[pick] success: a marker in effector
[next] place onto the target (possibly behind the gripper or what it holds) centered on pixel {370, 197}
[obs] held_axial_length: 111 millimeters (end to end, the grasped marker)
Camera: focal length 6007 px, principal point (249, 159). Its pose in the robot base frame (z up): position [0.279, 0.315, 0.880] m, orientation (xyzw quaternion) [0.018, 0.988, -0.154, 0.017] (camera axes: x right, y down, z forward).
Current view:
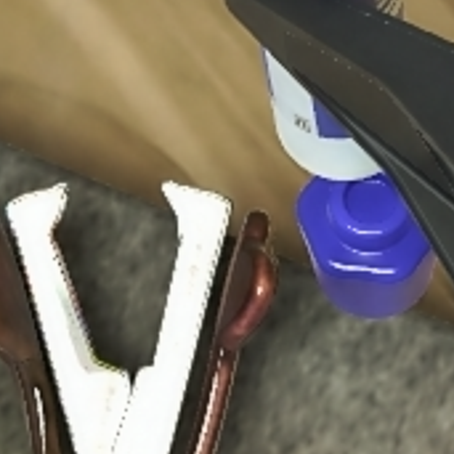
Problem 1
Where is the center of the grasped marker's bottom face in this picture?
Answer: (346, 113)
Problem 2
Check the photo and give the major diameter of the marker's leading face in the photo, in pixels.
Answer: 143 px
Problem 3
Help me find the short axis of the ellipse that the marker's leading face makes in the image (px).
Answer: 134 px
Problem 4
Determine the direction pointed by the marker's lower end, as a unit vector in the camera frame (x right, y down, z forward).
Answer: [0.07, 0.32, 0.95]
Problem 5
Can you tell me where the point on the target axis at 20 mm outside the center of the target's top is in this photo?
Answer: (366, 149)
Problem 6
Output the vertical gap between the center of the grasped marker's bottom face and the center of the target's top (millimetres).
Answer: 32.0 mm
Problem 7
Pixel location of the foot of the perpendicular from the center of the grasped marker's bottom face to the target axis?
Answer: (364, 119)
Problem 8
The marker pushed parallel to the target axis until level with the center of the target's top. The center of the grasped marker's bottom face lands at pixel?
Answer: (352, 191)
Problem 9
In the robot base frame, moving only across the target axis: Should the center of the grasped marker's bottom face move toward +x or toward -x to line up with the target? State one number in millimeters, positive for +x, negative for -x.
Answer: -2.2
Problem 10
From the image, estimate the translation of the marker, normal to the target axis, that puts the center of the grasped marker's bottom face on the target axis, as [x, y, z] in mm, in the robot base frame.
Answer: [-2.2, 0.8, 0.0]
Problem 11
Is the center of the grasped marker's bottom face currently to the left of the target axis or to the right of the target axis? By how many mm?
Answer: Left, 2.2 mm
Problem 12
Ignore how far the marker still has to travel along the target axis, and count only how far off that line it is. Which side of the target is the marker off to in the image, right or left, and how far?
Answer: Left, 2.2 mm
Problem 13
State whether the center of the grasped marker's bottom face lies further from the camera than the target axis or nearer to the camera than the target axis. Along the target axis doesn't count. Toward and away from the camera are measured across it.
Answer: Further
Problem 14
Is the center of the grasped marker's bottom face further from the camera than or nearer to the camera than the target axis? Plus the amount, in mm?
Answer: Further, 0.9 mm
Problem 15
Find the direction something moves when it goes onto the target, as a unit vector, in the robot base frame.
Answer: [0.00, 0.00, -1.00]
